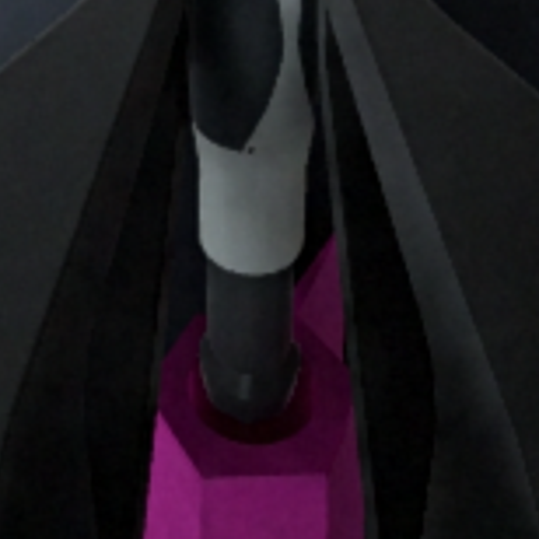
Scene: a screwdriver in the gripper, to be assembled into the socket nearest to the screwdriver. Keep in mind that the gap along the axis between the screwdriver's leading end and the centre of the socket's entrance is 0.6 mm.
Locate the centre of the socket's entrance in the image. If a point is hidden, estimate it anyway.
[253, 385]

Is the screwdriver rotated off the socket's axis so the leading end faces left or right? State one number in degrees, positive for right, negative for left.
0

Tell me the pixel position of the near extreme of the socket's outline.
[252, 445]

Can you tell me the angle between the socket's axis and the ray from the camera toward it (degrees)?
52

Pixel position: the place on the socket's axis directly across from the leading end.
[253, 380]

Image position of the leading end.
[249, 378]

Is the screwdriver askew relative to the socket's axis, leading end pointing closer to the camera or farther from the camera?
farther

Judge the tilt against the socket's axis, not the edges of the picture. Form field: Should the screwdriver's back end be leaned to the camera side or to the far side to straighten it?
The back end should be leaned 4° to the far side.

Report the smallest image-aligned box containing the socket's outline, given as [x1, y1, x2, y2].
[188, 333, 318, 445]

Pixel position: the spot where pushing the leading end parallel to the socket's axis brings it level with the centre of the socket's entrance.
[249, 383]

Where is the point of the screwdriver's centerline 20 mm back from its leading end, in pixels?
[251, 222]

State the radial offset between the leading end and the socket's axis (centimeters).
0.1
